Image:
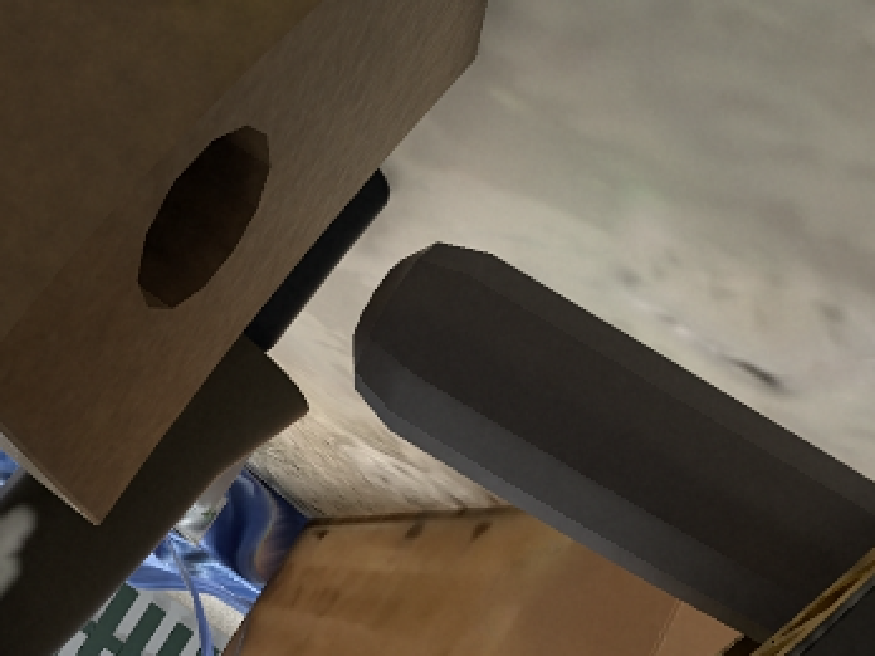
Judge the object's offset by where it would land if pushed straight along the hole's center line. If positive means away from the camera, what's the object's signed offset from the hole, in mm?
+2.1 mm
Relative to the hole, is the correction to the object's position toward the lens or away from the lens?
Toward the lens
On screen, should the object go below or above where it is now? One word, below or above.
below
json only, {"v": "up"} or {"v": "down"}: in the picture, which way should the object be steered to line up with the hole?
{"v": "down"}
